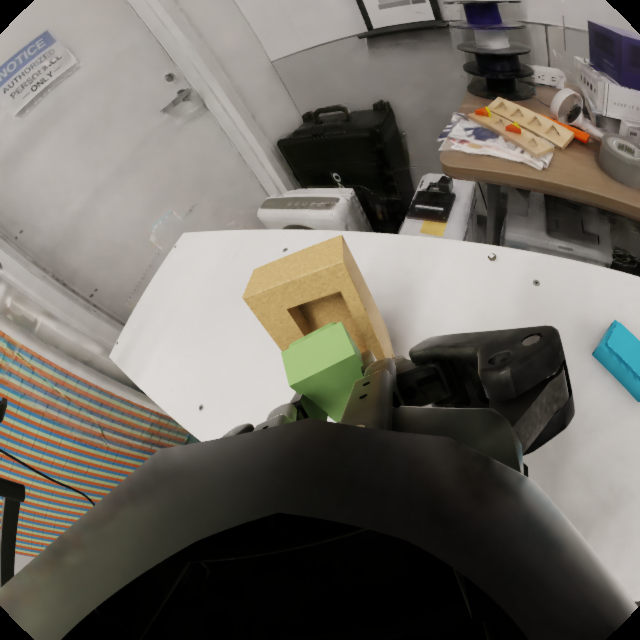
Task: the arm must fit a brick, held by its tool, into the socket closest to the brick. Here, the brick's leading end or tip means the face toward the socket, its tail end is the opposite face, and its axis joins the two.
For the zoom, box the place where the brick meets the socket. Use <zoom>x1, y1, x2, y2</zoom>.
<zoom>220, 220, 440, 440</zoom>
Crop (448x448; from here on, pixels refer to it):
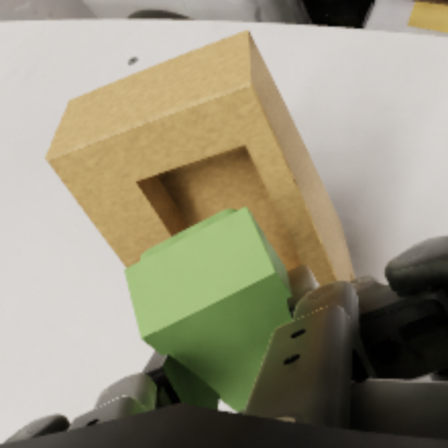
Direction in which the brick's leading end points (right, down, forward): [-0.27, -0.69, 0.67]
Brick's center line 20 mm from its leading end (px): [252, 346]

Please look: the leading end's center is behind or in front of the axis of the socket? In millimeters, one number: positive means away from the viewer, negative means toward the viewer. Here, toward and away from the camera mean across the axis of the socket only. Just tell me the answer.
-5.0

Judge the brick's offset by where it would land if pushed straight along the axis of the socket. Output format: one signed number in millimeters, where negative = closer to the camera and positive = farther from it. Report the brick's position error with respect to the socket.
-5.0

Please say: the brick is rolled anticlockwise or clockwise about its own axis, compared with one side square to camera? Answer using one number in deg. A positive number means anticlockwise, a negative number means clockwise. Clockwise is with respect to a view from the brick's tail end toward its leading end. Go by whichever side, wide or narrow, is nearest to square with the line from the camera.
+10.6
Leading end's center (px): [229, 285]
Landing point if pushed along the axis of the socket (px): [230, 231]
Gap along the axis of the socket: 21.4 mm

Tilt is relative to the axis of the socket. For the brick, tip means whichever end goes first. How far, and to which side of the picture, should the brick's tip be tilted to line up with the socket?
17.7° to the right
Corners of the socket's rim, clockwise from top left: [135, 181], [245, 144], [316, 294], [225, 318]

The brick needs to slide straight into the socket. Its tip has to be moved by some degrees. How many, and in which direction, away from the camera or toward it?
5.8 degrees, away from the camera.

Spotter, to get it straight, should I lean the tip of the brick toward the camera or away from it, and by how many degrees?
Away from the camera, 5.8°
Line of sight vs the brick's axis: 56.2°
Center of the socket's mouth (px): [234, 243]

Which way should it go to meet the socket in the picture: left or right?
Right

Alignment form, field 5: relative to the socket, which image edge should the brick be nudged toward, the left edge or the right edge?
Right edge
